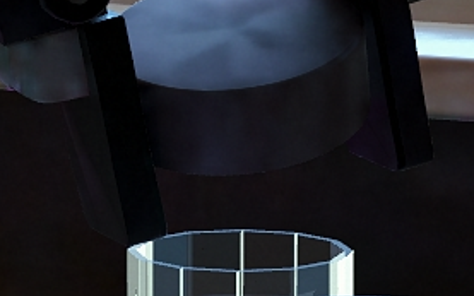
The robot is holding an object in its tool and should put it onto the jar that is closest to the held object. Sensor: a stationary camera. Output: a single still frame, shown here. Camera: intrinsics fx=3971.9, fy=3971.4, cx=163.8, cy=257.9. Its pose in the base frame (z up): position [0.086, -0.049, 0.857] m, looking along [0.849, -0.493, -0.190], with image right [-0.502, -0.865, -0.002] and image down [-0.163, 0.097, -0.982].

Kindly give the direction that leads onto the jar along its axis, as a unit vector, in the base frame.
[0.00, 0.00, -1.00]
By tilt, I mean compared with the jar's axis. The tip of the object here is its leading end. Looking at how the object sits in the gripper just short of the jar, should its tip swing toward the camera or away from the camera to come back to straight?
Its tip should swing 19° toward the camera.
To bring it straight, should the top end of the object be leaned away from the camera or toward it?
Lean it 19 degrees away from the camera.
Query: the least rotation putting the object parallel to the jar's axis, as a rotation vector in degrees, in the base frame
[14, 13, 0]
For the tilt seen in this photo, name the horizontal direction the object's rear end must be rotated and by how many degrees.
Right, 5°
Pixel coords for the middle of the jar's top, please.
[240, 250]
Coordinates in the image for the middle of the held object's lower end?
[240, 113]
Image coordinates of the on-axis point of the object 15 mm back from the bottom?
[231, 31]
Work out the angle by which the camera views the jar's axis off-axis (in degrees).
79°
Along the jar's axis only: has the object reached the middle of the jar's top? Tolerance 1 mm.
no
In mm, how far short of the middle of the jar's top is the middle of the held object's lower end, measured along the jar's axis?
22.8 mm
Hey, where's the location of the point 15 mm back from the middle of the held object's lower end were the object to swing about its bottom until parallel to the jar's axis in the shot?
[240, 22]
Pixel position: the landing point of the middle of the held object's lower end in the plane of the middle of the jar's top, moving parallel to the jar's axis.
[239, 249]
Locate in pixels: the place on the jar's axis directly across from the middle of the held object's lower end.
[240, 113]
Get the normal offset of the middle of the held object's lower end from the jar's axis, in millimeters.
0.2 mm
